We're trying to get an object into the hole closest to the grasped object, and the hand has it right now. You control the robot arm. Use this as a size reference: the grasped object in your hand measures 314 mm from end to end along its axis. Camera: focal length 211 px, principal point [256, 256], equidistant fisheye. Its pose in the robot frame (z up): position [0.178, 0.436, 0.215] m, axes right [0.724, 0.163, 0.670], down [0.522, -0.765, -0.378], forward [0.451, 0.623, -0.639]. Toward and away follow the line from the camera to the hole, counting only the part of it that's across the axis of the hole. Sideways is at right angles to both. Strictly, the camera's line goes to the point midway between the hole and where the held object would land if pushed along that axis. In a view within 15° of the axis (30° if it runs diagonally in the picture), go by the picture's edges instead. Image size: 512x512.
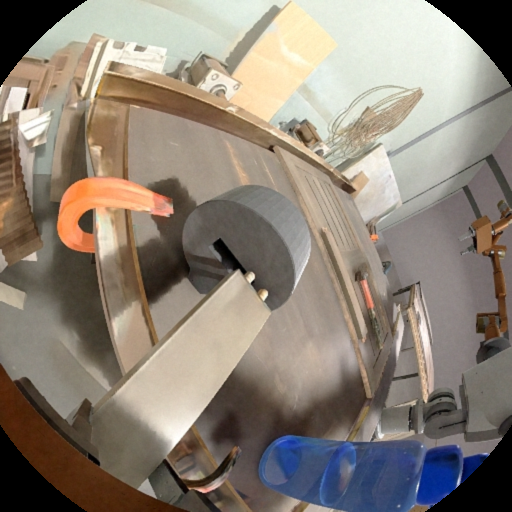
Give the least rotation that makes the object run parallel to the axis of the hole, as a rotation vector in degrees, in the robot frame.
[-1, 0, 2]
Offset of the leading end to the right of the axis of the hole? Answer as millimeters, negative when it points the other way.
29.0
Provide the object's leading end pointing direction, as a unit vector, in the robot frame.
[0.42, 0.91, 0.02]
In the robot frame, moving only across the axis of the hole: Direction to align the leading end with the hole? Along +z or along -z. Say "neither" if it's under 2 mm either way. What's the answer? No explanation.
-z
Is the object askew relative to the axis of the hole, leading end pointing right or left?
Right
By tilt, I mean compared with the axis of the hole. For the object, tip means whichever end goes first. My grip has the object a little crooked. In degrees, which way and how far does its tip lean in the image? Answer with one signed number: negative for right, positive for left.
-2°
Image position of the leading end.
[257, 283]
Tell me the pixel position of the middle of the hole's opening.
[231, 264]
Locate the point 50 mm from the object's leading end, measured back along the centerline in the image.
[225, 322]
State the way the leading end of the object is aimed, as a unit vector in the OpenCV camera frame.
[0.47, -0.48, 0.74]
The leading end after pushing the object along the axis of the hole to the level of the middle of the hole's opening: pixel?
[259, 281]
